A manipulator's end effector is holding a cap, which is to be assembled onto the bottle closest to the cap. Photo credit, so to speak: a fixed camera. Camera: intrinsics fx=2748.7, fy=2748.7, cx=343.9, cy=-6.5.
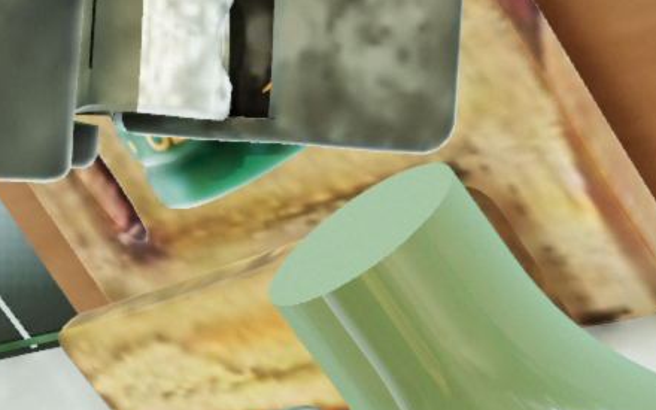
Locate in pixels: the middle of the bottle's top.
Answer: (359,233)

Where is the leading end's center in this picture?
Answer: (280,137)

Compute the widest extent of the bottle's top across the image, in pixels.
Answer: 222 px

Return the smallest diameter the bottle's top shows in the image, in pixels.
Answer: 66 px

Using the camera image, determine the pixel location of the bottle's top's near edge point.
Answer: (380,261)

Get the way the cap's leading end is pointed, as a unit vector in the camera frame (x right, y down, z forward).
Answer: [0.53, 0.84, 0.14]

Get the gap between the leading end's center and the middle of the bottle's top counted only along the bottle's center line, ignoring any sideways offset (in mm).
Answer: 12 mm

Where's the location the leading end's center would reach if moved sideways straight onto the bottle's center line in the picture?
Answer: (299,149)

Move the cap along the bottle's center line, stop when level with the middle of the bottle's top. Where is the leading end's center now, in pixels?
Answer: (339,218)

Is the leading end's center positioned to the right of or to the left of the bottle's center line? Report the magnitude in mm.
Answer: Left, 1 mm

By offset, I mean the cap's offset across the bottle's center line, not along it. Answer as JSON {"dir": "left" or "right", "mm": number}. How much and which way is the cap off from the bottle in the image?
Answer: {"dir": "left", "mm": 1}

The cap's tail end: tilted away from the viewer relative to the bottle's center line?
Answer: Yes

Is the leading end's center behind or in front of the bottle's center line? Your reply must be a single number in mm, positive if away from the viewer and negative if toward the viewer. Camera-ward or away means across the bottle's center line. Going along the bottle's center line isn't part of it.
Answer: 9

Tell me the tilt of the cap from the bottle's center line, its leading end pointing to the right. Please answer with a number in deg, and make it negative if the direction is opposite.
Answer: -3

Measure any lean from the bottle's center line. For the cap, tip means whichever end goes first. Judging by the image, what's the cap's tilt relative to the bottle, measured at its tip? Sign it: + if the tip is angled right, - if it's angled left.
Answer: -3°
